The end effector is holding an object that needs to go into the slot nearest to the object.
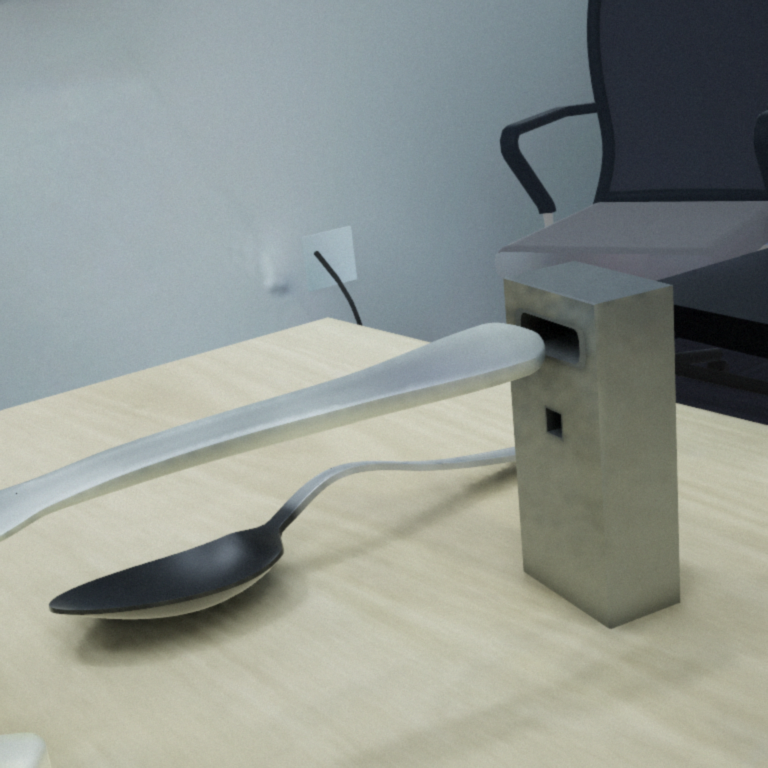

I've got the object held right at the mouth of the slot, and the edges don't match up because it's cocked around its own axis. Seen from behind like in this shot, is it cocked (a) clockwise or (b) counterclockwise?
a

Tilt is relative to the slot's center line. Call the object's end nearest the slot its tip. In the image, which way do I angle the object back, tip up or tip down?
Tip down
